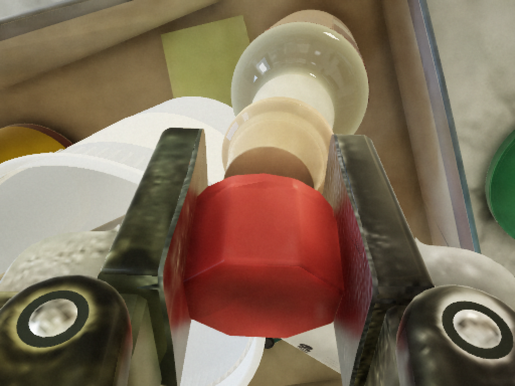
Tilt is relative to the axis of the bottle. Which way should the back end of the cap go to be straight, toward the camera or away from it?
Toward the camera, by 23°.
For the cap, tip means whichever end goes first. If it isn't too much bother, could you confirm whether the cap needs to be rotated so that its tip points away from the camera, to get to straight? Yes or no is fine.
Yes
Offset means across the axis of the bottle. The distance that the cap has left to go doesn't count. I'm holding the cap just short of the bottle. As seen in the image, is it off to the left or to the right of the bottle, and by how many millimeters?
To the right, 0.6 mm
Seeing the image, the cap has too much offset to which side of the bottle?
The right
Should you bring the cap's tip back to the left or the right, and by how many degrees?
The right, 12°
